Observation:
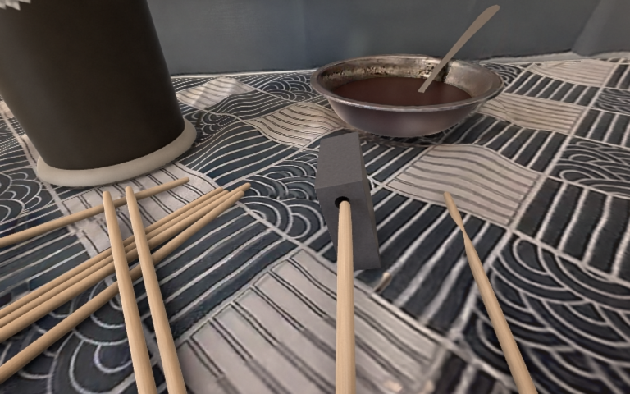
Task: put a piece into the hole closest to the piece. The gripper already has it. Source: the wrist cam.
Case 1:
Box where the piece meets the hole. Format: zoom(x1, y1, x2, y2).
zoom(300, 170, 400, 270)
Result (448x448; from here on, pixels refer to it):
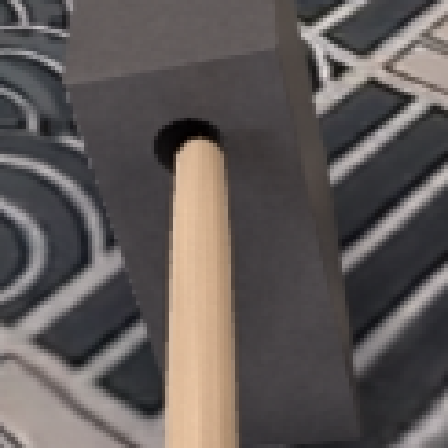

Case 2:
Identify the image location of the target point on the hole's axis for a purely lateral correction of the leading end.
(189, 167)

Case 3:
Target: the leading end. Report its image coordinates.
(200, 149)

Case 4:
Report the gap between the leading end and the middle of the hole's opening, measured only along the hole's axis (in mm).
2.9

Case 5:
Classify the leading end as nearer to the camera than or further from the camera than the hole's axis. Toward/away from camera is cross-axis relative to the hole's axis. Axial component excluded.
nearer

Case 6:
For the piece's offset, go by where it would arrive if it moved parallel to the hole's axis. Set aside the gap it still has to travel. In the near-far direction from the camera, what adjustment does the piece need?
Move it farther from the camera.

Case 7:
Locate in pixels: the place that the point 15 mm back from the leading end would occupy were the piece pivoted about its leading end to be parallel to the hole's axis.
(200, 270)

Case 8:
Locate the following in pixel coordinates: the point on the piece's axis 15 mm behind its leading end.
(200, 296)

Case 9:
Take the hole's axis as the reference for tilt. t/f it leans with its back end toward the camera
false

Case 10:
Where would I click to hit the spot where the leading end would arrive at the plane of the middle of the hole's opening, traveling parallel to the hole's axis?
(200, 129)

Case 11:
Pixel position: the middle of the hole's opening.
(189, 147)

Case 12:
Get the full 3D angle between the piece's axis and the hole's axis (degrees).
11.7
